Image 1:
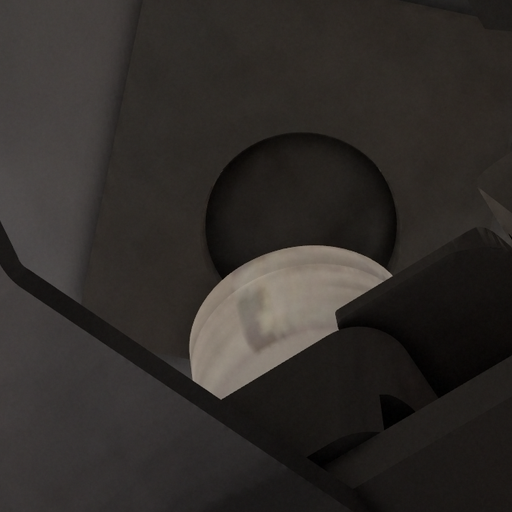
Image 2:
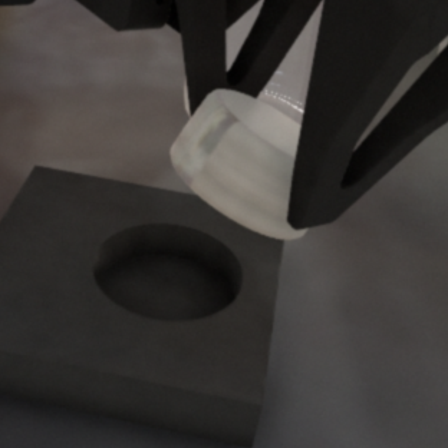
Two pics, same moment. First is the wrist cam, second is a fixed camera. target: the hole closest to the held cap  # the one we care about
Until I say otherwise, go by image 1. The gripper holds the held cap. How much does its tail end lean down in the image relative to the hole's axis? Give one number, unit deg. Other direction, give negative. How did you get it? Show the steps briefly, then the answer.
Leading end at (302, 336)
10 mm back along its center line: (310, 371)
If it were straight, that would be at (302, 349)
The difference has a component of 23.0 px down in the image
At about 5.59 px/mm, that's 23.0 / 5.59 = 4.1 mm
Its tail end leans asin(4.1 / 10) = 24° that way, so its leading end points up in the image
Answer: 24
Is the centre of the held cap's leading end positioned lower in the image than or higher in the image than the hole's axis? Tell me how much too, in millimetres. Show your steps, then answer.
Leading end at (302, 336), hole at (301, 232)
Gap along the axis ≈ 27.8 mm
Pushed straight in, it lands at (301, 305)
Its miss has a component of 72.6 px down in the image
Scale that way ≈ 4.67 px/mm
Offset = 72.6 / 4.67 = 15.5 mm
Answer: 15.5 mm lower
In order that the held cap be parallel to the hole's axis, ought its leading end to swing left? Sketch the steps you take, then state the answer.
Leading end at (302, 336)
10 mm back along its center line: (310, 371)
If it were straight, that would be at (302, 349)
The difference has a component of 7.9 px right
At about 5.63 px/mm, that's 7.9 / 5.63 = 1.4 mm
Its tail end leans asin(1.4 / 10) = 8° that way, so its leading end points left
Answer: No
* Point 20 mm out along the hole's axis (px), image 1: (302, 247)
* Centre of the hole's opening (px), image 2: (168, 268)
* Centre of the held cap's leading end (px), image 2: (236, 192)
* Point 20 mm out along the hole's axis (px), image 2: (174, 211)
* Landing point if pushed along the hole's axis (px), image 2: (222, 272)
